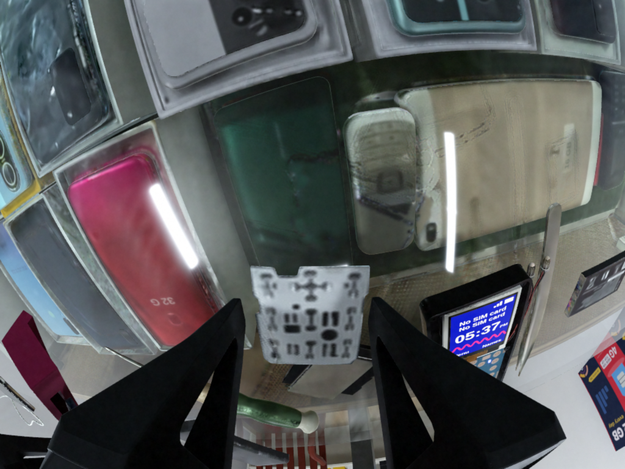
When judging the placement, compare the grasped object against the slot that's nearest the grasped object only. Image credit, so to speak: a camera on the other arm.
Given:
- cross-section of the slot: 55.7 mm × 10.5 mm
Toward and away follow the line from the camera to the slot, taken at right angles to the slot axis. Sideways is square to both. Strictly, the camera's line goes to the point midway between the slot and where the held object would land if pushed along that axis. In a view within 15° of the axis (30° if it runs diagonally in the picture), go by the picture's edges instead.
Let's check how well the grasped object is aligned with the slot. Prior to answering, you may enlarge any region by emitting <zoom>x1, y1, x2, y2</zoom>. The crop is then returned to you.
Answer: <zoom>0, 350, 100, 450</zoom>
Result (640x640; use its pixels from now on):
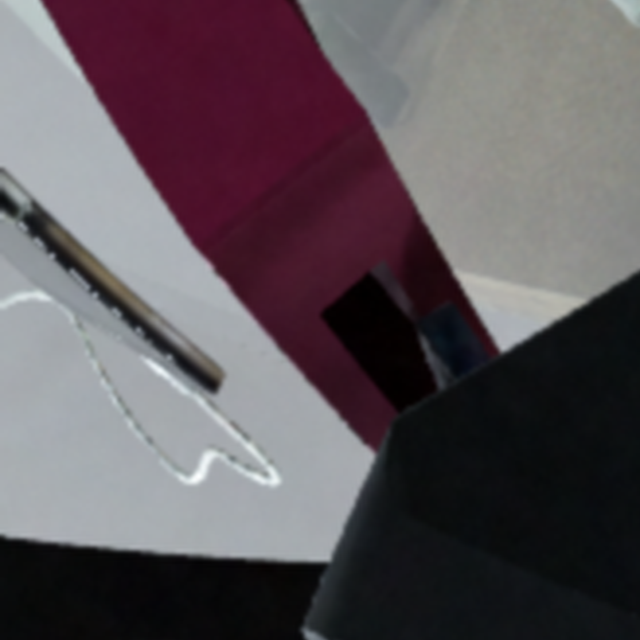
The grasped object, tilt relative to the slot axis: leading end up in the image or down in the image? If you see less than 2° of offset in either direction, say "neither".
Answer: Up
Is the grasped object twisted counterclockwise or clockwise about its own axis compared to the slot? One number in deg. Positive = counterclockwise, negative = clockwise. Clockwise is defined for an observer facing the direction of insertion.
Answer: -6
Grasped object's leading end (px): (454, 378)
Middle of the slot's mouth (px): (408, 365)
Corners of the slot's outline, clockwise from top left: (318, 314), (383, 259), (482, 405), (431, 452)
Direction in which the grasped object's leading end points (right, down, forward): [-0.78, -0.60, 0.19]
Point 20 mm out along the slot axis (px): (519, 492)
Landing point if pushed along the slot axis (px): (427, 347)
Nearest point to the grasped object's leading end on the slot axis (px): (435, 397)
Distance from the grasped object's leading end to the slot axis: 3.7 mm
